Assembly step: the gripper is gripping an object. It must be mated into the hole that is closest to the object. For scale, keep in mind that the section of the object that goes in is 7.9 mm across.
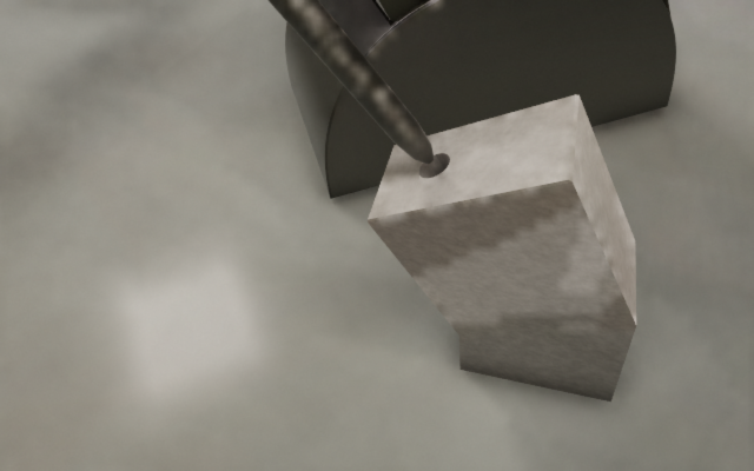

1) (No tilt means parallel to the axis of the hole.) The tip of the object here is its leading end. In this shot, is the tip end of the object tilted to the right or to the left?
It's tilted to the right.
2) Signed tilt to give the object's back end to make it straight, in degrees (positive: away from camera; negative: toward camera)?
-6°
